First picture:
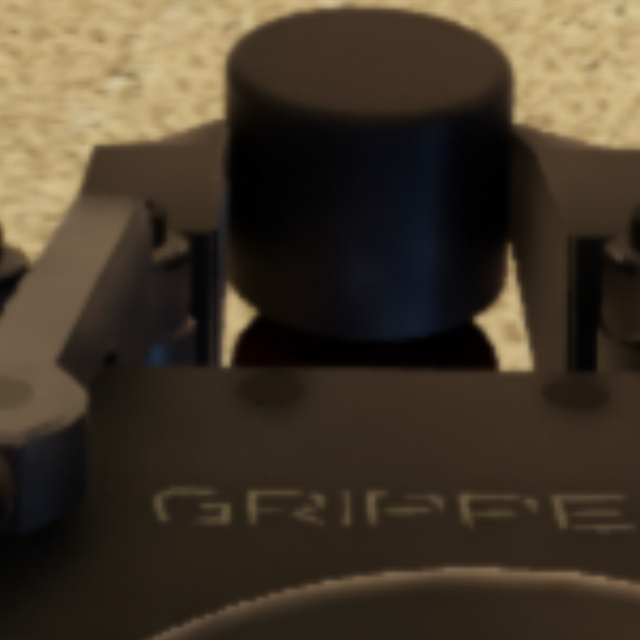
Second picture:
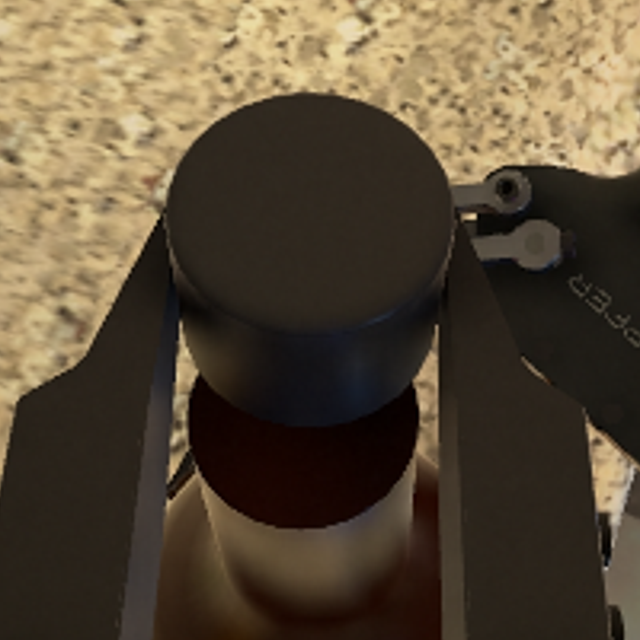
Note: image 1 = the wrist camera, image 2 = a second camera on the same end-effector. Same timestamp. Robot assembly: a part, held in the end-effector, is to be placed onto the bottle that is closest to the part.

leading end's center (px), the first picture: [364, 263]
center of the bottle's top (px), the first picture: [364, 356]
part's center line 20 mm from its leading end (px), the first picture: [368, 92]
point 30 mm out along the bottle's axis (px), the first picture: [362, 98]
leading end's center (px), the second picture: [309, 310]
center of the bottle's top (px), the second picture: [303, 412]
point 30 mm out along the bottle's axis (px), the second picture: [293, 312]
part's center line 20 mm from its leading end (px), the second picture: [310, 222]
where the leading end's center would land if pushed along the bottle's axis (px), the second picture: [310, 319]
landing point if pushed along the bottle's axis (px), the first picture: [364, 287]
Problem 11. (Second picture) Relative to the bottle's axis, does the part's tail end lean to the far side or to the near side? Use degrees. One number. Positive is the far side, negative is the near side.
5
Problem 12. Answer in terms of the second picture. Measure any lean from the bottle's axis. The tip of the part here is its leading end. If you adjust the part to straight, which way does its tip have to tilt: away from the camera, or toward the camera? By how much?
Away from the camera, 5 degrees
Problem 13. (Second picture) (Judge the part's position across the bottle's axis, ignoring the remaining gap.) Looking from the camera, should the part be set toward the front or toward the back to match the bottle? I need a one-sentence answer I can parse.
It should be set toward the front.
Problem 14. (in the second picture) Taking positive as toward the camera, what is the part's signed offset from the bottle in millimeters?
-12.0 mm
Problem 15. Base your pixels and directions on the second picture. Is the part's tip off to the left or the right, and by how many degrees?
The left, 2°
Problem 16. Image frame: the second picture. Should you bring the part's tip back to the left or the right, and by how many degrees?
The right, 2°
